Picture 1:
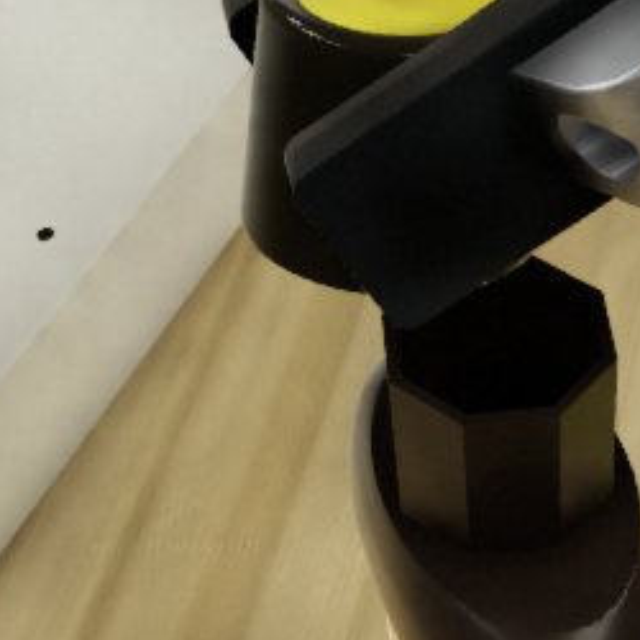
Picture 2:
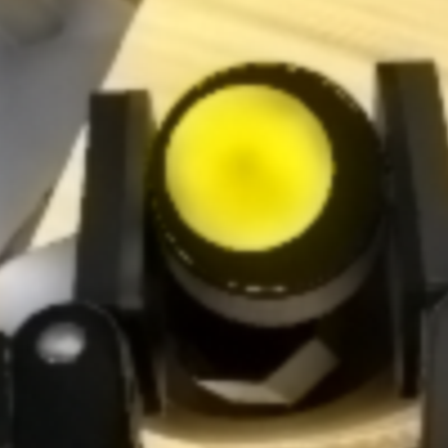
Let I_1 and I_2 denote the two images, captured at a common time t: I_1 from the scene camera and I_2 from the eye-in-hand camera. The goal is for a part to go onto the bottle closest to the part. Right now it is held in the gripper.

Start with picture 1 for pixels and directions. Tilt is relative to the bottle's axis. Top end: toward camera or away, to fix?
toward
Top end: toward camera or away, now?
away
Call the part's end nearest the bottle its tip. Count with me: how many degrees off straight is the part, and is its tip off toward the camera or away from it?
13 degrees, toward the camera.
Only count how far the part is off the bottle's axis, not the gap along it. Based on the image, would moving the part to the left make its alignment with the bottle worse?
Yes
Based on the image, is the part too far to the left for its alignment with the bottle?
Yes
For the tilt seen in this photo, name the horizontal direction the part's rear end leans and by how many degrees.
Right, 7°
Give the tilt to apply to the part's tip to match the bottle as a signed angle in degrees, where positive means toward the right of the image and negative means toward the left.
+7°
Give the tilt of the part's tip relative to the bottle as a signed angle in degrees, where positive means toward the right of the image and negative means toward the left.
-7°
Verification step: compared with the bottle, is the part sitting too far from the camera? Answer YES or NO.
YES
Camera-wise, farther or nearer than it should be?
Farther
